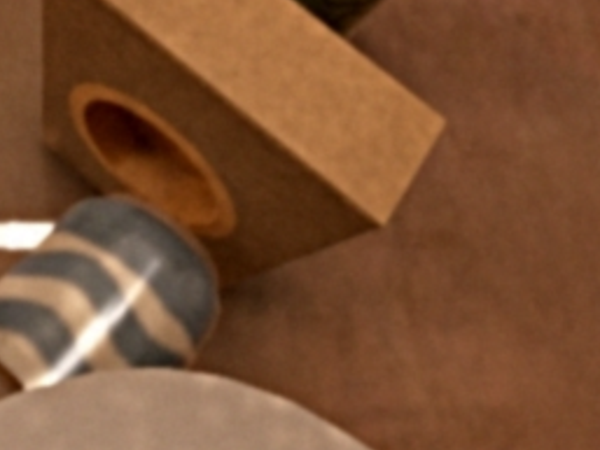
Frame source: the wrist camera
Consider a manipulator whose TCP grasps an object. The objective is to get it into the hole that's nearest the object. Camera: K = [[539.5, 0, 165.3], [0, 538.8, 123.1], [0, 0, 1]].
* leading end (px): x=159, y=244
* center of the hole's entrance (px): x=147, y=165
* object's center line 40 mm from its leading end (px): x=69, y=357
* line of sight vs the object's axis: 67°
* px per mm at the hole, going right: 3.2
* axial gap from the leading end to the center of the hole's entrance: 16.6 mm
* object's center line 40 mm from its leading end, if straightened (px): x=66, y=357
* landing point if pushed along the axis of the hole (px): x=192, y=204
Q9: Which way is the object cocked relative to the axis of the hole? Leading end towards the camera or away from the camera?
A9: away
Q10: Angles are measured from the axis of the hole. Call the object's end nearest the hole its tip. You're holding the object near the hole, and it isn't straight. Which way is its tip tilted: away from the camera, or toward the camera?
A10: away
